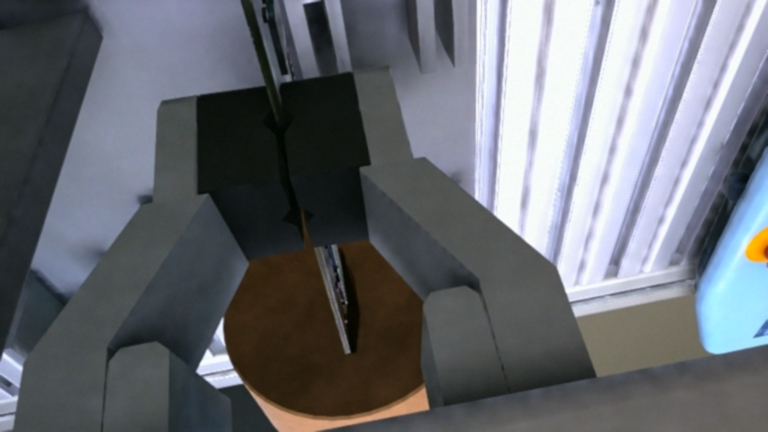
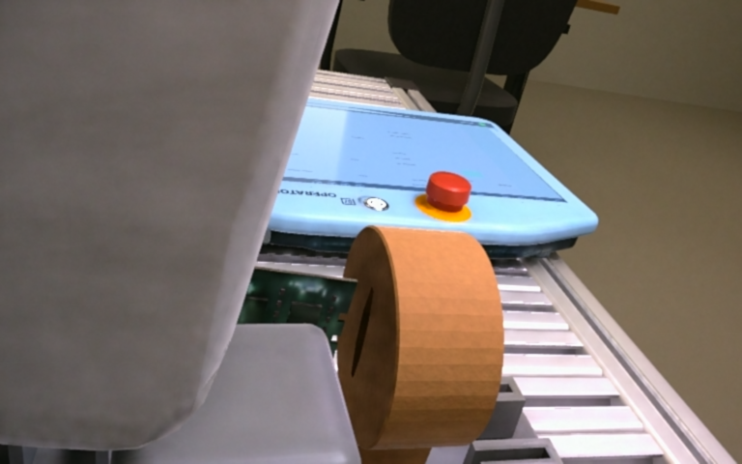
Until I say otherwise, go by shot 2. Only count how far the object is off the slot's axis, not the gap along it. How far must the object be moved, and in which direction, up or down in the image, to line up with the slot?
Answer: 3.1 mm down

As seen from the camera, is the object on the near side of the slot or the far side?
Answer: near

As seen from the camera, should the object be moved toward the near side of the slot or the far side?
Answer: far

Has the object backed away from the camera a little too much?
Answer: No

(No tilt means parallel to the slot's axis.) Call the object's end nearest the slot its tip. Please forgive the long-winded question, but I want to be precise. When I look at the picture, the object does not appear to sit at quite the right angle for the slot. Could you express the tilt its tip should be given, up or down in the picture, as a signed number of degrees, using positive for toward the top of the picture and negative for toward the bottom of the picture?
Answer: +5°
